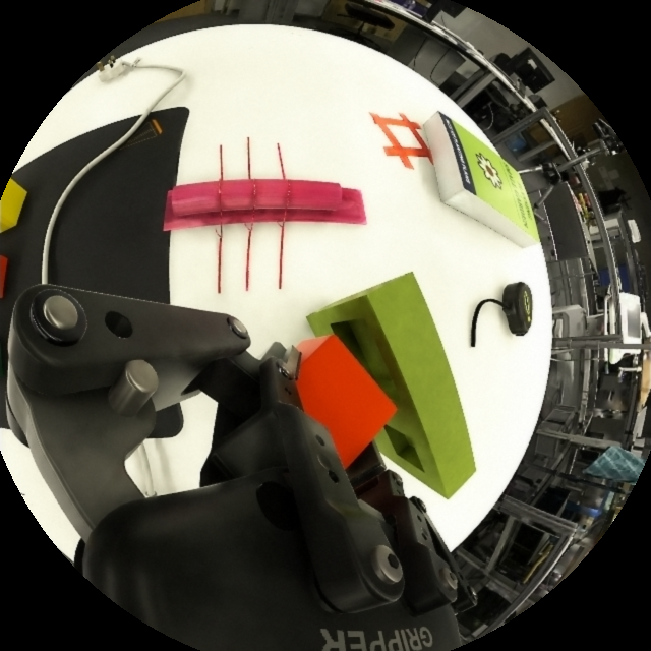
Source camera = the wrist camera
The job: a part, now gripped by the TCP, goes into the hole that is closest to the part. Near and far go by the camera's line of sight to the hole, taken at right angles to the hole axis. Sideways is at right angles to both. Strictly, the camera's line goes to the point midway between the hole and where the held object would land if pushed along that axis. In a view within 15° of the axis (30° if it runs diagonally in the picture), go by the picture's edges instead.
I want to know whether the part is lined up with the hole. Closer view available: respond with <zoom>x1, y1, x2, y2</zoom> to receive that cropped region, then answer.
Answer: <zoom>250, 290, 470, 510</zoom>
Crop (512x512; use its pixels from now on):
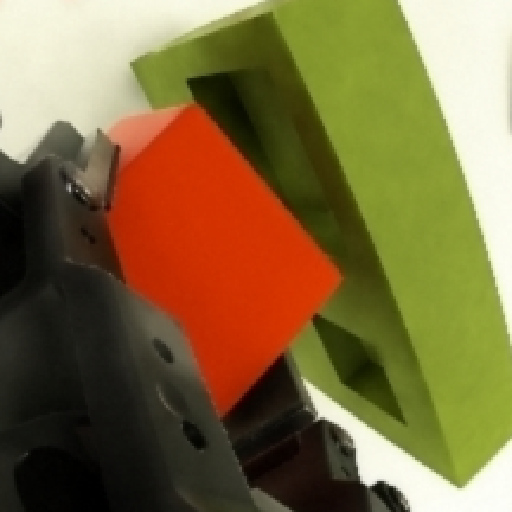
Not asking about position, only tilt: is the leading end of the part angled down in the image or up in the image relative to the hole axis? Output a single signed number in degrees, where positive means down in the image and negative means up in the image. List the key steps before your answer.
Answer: Leading end at (224, 188)
20 mm back along its center line: (164, 251)
If it were straight, that would be at (150, 233)
The difference has a component of 22.2 px down in the image
At about 4.5 px/mm, that's 22.2 / 4.5 = 4.9 mm
Its back end leans asin(4.9 / 20) = 14° that way, so its leading end points up in the image
Answer: -14
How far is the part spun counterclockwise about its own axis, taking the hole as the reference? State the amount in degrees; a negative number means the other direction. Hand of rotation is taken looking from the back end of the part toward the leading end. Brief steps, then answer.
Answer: Across its leading end, its midline runs from (154, 107) to (286, 258)
Matched to the hole, that would run from (155, 107) to (285, 258)
So it's rolled about 1° counterclockwise
Answer: 1
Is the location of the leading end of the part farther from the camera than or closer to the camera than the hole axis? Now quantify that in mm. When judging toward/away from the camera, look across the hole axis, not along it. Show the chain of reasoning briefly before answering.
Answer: Leading end at (224, 188), hole at (260, 162)
Gap along the axis ≈ 15.4 mm
Pushed straight in, it lands at (277, 155)
Its miss has a component of 17.2 px closer to the camera
Scale that way ≈ 1.51 px/mm
Offset = 17.2 / 1.51 = 11.4 mm
Answer: Closer, 11.4 mm
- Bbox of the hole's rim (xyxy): [184, 65, 354, 263]
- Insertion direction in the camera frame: [0.84, -0.45, 0.30]
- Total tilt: 14°
